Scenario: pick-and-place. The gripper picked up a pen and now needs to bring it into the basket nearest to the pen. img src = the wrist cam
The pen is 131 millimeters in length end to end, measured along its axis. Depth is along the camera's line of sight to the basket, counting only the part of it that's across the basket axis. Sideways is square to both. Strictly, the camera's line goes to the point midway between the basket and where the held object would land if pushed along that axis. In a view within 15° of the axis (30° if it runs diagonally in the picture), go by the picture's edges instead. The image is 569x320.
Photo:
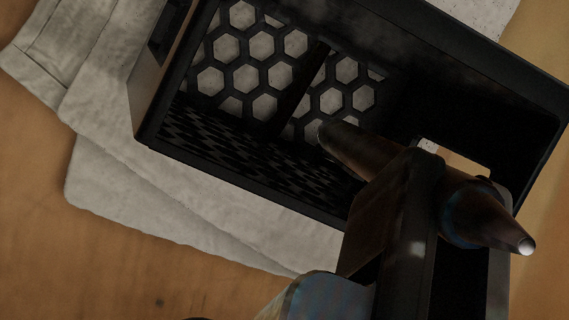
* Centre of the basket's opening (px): [374, 127]
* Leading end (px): [332, 133]
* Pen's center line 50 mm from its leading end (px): [369, 155]
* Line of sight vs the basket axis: 24 deg
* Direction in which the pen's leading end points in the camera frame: [-0.11, -0.14, 0.98]
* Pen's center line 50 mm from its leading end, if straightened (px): [395, 175]
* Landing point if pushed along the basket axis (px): [329, 131]
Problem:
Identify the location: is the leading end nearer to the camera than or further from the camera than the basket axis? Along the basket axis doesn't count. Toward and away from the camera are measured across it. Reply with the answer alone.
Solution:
Nearer
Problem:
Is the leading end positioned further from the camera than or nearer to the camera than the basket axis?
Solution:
Nearer
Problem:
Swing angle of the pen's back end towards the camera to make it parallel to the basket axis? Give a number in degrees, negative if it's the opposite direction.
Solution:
-10
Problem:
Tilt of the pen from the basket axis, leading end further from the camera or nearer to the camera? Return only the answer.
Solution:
Further
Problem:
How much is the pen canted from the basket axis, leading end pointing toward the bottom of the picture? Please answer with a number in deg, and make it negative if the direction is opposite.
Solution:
1
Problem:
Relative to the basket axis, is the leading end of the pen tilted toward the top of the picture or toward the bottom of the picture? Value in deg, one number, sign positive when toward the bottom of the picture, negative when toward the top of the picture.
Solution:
1
